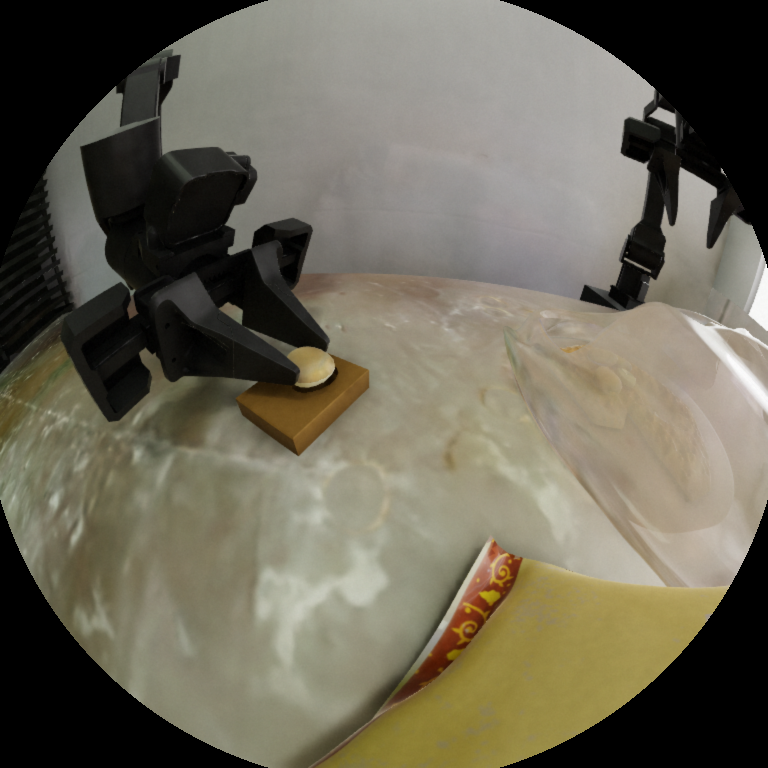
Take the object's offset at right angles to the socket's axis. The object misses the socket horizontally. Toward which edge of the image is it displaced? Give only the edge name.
left
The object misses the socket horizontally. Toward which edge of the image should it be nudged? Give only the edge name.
right
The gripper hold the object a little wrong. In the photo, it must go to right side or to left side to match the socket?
Right side
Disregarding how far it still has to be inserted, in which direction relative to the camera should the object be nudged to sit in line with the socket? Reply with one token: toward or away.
away
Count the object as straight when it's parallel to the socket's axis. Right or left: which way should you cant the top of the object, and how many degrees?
Left, 7 degrees
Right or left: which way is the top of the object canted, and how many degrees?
Right, 7 degrees
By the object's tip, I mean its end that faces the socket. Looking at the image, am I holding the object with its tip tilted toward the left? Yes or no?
Yes
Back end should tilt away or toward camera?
away
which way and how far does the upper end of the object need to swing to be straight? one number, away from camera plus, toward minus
+5°
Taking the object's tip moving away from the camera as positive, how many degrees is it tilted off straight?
5°
